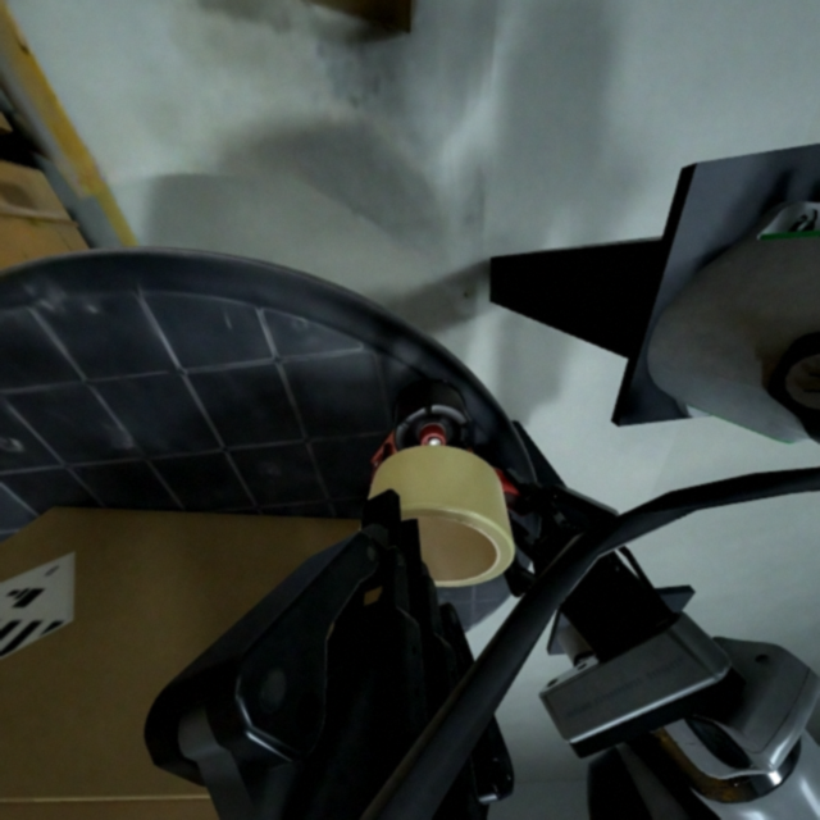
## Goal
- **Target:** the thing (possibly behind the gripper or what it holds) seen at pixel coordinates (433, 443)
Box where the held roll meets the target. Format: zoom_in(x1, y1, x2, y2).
zoom_in(310, 380, 520, 590)
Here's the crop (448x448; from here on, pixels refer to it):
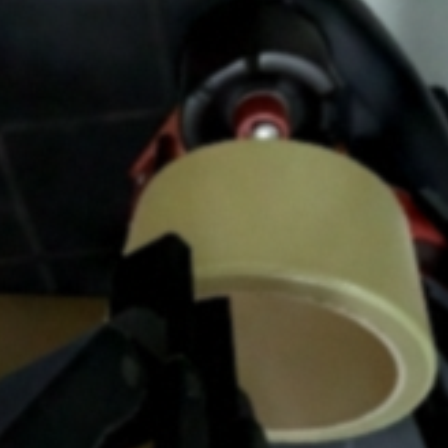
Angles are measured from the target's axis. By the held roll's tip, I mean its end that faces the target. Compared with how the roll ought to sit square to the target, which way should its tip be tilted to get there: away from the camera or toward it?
Away from the camera
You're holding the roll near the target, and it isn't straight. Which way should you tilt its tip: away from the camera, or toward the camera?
away
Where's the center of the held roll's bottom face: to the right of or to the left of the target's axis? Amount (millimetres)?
Left, 4 mm
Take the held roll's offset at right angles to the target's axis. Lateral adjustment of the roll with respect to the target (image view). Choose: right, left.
Right
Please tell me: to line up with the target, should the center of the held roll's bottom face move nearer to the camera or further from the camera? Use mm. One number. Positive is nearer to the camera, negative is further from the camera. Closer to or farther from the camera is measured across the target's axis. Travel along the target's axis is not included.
11
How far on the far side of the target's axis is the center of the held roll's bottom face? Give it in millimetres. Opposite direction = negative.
11
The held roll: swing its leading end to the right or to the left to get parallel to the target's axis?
Left
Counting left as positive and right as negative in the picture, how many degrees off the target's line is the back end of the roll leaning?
9°
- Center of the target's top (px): [262, 135]
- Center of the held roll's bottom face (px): [268, 235]
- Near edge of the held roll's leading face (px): [249, 135]
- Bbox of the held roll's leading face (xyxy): [137, 135, 406, 311]
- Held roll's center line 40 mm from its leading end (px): [264, 342]
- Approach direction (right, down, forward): [-0.02, -0.48, 0.88]
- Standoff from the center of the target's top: 45 mm
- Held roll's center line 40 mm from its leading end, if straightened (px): [282, 334]
